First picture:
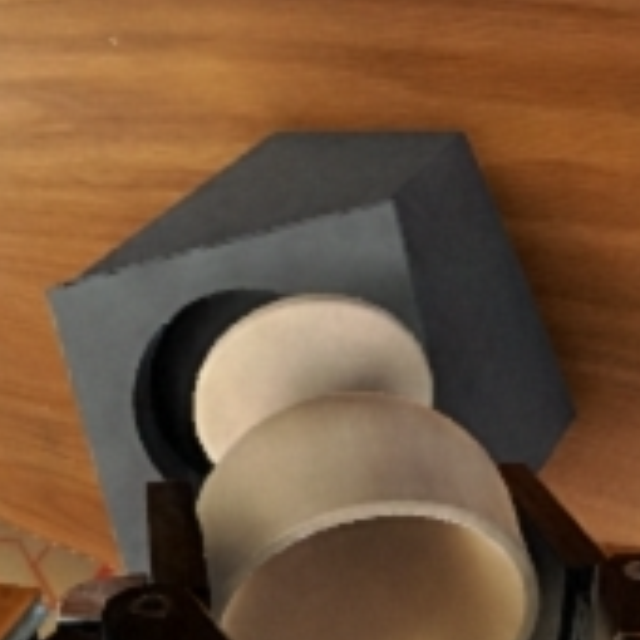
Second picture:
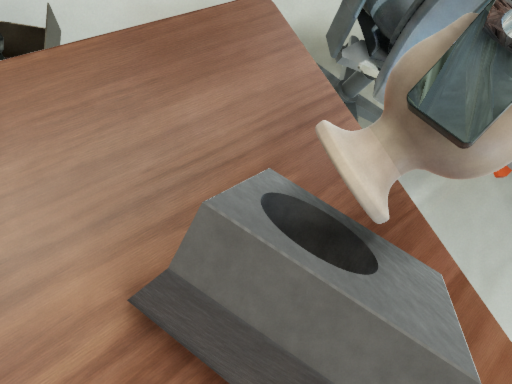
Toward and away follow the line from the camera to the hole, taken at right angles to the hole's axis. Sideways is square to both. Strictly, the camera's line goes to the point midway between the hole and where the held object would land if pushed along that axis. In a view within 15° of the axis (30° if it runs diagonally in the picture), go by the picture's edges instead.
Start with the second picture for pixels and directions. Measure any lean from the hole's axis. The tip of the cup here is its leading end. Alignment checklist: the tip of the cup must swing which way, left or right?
right

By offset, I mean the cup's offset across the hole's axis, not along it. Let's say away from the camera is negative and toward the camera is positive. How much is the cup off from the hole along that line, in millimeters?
-13.5 mm

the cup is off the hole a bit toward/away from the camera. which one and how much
away, 13.5 mm

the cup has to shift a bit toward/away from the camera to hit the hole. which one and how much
toward, 13.5 mm
